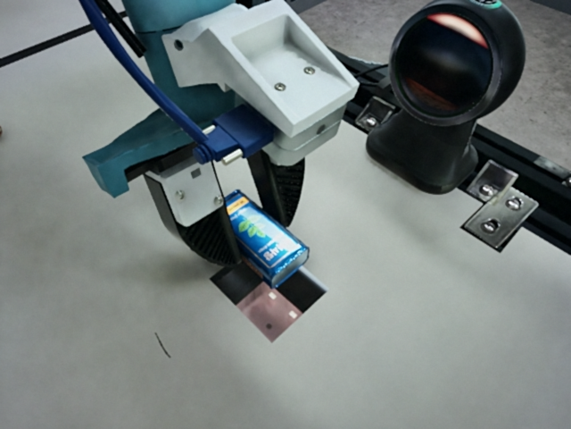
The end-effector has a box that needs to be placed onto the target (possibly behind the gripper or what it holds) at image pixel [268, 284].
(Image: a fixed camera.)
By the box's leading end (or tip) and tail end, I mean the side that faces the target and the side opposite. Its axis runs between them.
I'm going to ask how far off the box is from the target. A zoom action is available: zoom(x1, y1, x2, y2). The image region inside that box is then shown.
zoom(110, 120, 390, 400)
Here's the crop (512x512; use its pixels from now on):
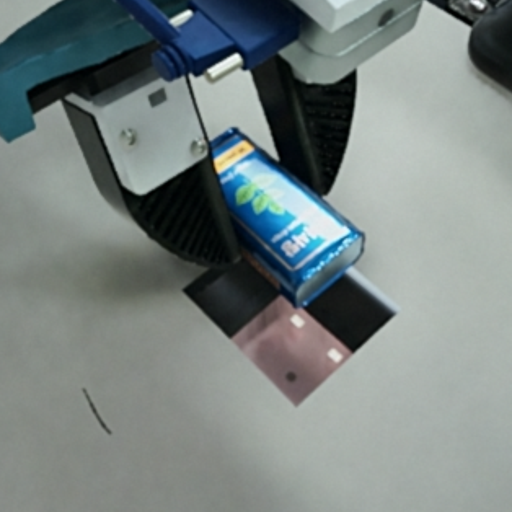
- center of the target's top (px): (290, 299)
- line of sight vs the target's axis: 29.4 degrees
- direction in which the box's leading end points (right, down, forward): [-0.03, 0.62, 0.78]
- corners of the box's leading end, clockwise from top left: (175, 195), (237, 153), (360, 259), (298, 312)
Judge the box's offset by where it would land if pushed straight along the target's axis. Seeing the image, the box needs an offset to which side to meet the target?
The right
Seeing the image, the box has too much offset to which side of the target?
The left
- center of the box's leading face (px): (265, 226)
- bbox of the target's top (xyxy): [179, 208, 403, 408]
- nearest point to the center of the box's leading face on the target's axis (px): (290, 284)
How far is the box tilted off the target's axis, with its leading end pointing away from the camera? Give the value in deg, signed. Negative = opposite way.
0.4
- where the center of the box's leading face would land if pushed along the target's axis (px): (266, 243)
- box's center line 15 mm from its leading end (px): (264, 206)
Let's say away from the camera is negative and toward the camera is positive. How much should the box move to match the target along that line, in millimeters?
+28.6 mm
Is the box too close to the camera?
No.
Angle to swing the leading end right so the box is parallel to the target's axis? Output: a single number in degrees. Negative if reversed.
0.0
